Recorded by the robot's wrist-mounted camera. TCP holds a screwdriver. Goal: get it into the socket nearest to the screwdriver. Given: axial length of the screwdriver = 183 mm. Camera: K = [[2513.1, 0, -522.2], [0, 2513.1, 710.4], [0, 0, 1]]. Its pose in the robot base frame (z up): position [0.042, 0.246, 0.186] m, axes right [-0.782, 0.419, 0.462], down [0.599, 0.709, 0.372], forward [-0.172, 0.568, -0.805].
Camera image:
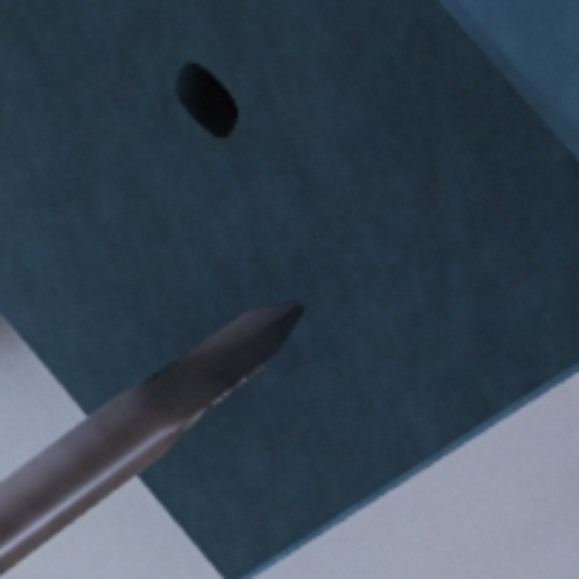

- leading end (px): [299, 306]
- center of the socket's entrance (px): [206, 100]
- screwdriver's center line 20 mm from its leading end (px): [69, 477]
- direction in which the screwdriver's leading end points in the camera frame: [0.80, -0.58, 0.14]
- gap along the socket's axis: 5 mm
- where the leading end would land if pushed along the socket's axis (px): [355, 262]
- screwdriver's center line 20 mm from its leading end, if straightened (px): [78, 480]

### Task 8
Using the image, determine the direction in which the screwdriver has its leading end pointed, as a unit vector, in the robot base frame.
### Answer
[-1.00, 0.00, 0.04]

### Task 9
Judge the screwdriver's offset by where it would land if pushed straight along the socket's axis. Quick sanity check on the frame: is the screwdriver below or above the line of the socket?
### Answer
Below

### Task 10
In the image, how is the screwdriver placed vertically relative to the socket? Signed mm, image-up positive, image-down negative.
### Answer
-15 mm

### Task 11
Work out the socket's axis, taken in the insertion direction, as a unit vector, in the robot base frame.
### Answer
[-1.00, 0.00, 0.00]

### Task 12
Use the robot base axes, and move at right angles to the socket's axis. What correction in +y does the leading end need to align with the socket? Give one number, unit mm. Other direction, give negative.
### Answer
-11

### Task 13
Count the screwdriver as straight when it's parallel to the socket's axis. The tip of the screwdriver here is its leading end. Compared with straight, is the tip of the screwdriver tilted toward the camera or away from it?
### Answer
The tip is tilted 2° toward the camera.

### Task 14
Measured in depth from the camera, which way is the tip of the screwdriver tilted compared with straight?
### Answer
Toward the camera

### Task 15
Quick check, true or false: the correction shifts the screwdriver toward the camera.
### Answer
False
